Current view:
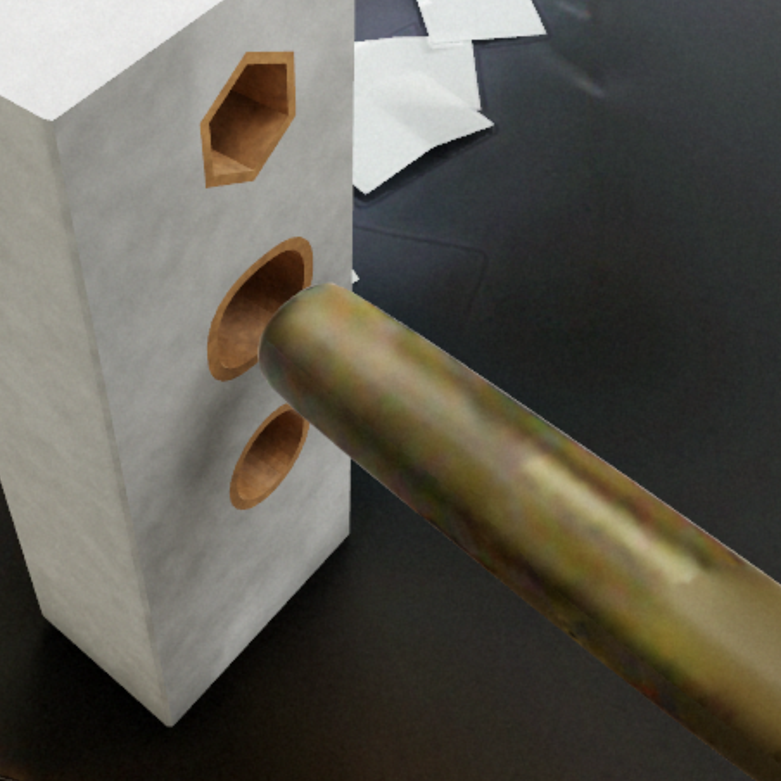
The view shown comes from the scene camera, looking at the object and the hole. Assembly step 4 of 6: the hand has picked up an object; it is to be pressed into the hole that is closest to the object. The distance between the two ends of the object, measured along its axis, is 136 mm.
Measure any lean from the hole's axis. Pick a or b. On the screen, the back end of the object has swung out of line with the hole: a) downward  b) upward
a

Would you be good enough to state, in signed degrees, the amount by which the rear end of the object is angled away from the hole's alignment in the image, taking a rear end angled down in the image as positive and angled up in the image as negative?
+6°

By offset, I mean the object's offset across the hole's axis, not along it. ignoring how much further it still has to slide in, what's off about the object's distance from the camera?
it's too close
